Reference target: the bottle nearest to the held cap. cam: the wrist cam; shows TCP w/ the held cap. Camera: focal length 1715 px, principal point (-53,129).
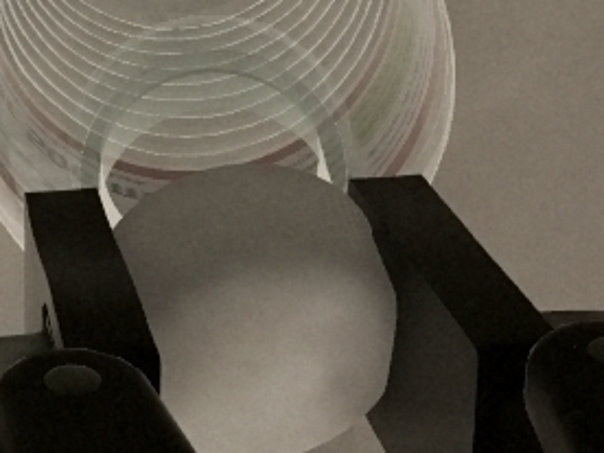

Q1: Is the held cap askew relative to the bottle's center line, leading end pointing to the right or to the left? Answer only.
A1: left
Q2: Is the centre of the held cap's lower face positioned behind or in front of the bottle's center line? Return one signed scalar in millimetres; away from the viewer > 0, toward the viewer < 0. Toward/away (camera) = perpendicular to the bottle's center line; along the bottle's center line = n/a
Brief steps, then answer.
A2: Leading end at (233,283), bottle at (212,180)
Gap along the axis ≈ 22.6 mm
Pushed straight on, it lands at (220,196)
Its miss has a component of 17.6 px away from the viewer
Scale that way ≈ 8.71 px/mm
Offset = 17.6 / 8.71 = 2.0 mm
So: 2.0
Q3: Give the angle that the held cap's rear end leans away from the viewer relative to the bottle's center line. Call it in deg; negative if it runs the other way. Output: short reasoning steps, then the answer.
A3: If it were straight, the held cap would be seen about 24° from end-on
It's seen about 40° from end-on
Its rear end leans 40 - 24 = 16° away from the viewer, so its leading end points toward the viewer
So: 16
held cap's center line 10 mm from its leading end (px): (255,352)
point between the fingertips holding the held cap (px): (218,270)
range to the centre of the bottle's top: 18.6 cm
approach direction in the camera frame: [0.10, -0.33, 0.94]
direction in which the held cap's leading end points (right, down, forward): [-0.06, -0.55, 0.83]
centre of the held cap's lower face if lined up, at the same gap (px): (223,264)
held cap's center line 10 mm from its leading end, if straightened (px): (240,329)
